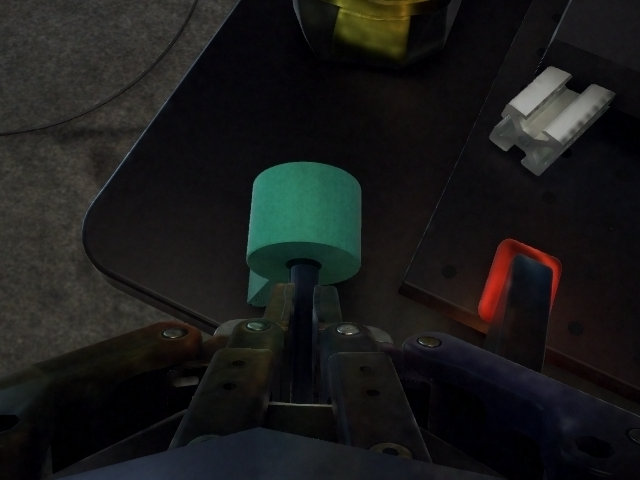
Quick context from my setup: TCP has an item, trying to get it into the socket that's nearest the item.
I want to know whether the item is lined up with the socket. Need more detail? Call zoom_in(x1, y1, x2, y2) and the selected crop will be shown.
zoom_in(200, 230, 350, 380)
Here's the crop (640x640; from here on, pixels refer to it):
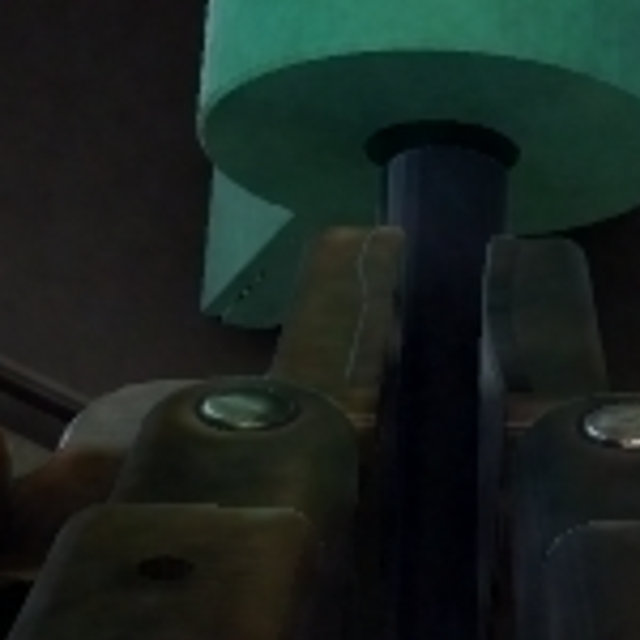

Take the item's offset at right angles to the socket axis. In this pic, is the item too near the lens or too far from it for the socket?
Too near

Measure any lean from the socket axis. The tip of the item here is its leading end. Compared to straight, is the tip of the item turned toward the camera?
No

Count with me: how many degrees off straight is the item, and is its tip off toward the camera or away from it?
5.9 degrees, away from the camera.

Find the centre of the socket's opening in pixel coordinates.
(441, 151)

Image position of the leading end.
(444, 174)

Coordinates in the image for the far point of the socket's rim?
(440, 181)

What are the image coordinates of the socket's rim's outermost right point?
(520, 155)

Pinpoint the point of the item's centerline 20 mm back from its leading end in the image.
(436, 417)

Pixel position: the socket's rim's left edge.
(363, 148)

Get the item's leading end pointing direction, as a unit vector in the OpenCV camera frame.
[0.02, -0.85, 0.52]

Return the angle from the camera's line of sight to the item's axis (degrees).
61.7

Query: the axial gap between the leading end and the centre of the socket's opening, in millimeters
3

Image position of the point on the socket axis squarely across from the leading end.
(440, 184)

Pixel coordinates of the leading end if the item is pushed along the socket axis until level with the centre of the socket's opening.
(446, 141)
